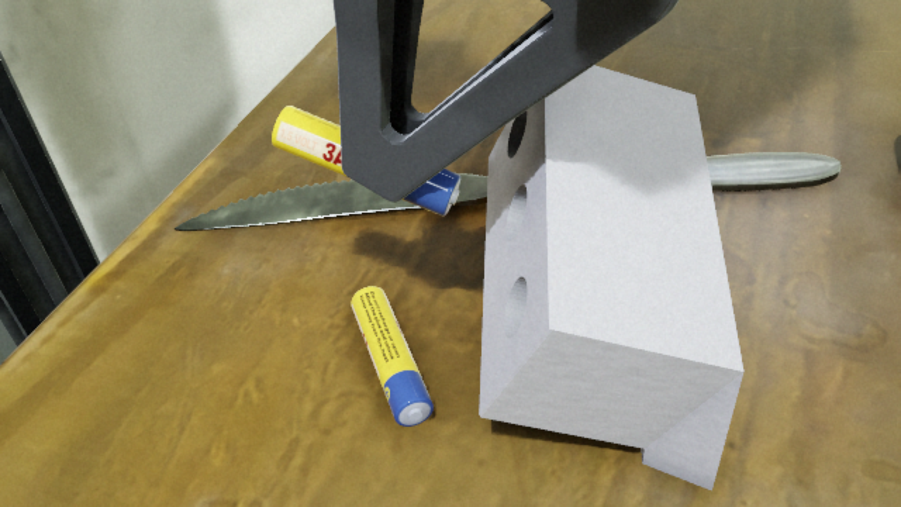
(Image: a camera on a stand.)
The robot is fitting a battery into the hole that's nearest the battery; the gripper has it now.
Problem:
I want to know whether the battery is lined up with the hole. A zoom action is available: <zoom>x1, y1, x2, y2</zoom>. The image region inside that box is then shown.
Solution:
<zoom>280, 10, 580, 310</zoom>
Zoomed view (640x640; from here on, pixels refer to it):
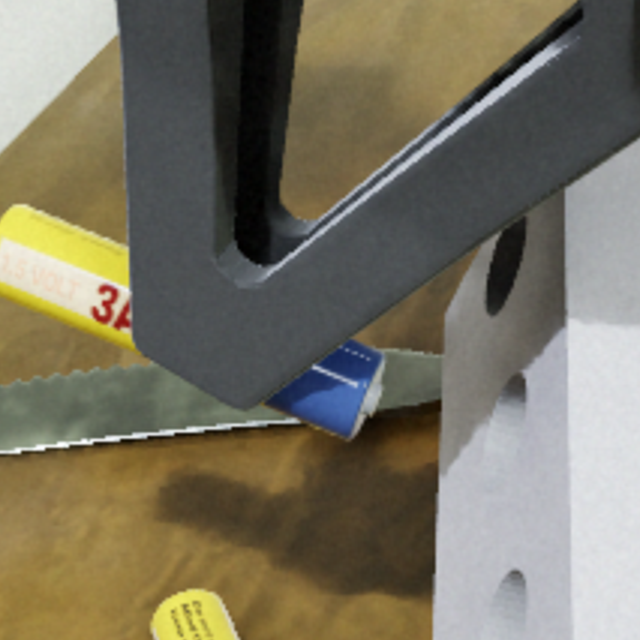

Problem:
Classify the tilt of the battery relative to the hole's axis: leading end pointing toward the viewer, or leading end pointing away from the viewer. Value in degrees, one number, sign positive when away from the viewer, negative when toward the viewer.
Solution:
-17.3

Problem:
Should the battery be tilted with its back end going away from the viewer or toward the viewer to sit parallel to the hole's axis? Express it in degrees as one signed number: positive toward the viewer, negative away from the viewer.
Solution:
+17.3

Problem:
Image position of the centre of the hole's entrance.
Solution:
(504, 433)

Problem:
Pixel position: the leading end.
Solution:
(376, 401)

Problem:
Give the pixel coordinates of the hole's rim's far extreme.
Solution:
(487, 429)

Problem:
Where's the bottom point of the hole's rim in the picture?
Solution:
(488, 493)

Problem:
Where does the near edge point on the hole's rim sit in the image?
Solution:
(521, 437)

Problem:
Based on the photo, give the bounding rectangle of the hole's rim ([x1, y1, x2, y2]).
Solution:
[482, 372, 527, 493]

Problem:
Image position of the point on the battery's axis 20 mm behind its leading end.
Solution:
(205, 330)

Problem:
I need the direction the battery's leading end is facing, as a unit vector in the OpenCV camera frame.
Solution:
[0.92, 0.38, -0.08]

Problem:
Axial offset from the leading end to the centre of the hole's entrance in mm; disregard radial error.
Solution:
14.5 mm

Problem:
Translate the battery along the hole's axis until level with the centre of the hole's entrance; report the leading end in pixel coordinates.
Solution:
(503, 432)

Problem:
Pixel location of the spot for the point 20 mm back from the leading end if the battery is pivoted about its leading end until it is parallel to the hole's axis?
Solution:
(194, 355)
